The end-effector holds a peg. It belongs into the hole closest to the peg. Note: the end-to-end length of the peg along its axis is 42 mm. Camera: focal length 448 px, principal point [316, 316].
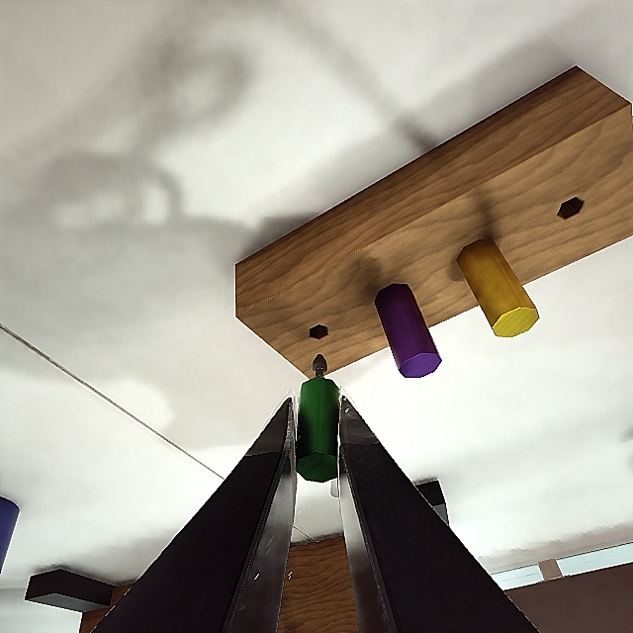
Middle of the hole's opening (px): [319, 332]
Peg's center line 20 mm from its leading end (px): [319, 401]
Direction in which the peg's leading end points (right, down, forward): [0.01, -0.56, 0.83]
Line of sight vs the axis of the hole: 50°
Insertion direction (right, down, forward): [-0.13, -0.73, 0.67]
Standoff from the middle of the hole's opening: 6.1 mm
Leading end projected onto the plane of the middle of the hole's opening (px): [317, 340]
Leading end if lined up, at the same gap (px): [321, 347]

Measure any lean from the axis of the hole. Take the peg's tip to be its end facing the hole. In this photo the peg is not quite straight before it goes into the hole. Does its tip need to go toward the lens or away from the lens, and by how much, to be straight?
Toward the lens, 14°

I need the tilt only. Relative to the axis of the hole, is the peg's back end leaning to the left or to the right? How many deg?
6° left

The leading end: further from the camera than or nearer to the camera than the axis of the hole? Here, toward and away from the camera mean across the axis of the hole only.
Further
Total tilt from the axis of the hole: 15°
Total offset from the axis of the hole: 3.9 mm
